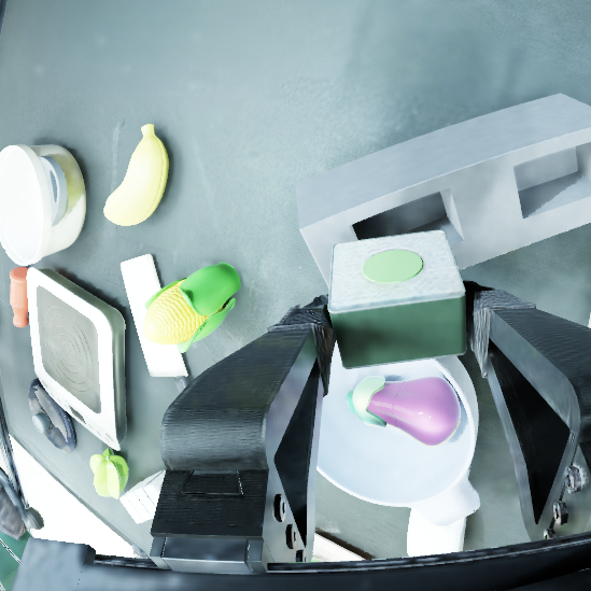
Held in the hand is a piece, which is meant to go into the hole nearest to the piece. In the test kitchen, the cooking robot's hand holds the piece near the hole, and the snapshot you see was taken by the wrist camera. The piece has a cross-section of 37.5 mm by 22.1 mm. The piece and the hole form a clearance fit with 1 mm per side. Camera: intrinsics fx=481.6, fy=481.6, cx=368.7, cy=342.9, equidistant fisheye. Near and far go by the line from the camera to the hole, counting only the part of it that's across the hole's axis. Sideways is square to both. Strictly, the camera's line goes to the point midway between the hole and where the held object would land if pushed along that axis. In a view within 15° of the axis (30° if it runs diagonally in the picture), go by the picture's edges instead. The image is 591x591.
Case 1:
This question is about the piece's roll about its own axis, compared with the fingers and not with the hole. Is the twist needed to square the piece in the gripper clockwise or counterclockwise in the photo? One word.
clockwise
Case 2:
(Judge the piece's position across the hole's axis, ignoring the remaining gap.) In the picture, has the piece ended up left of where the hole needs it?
Yes
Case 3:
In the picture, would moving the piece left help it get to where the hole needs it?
No
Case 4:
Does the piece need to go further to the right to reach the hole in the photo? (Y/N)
Y
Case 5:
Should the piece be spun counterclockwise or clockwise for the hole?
Counterclockwise
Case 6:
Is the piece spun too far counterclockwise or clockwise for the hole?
Clockwise
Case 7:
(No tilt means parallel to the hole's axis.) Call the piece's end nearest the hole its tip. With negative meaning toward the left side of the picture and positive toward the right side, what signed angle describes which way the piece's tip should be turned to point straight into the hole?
-7°
